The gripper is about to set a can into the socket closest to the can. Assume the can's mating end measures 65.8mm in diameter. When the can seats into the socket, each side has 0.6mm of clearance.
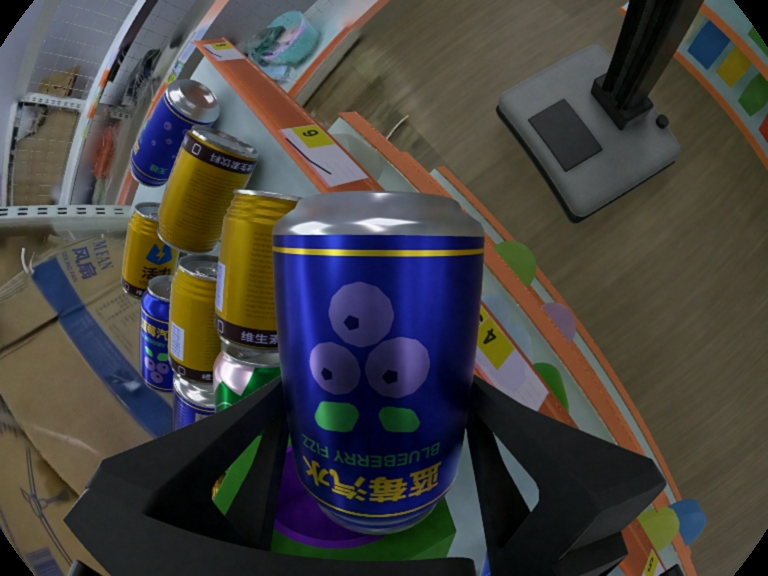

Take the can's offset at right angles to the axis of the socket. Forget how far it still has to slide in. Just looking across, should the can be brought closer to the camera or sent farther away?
farther away
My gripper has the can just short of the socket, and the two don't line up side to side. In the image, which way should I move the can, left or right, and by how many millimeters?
Left, 20 mm
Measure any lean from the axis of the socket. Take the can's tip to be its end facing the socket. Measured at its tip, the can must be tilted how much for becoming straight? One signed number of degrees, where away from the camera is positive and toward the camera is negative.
-3°
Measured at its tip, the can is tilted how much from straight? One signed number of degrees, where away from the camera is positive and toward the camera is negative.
+3°
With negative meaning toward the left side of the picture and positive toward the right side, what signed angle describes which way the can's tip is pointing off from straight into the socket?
+4°
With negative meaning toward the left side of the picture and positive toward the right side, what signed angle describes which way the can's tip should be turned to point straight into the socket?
-4°
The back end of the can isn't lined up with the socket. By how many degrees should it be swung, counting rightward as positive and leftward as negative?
+4°
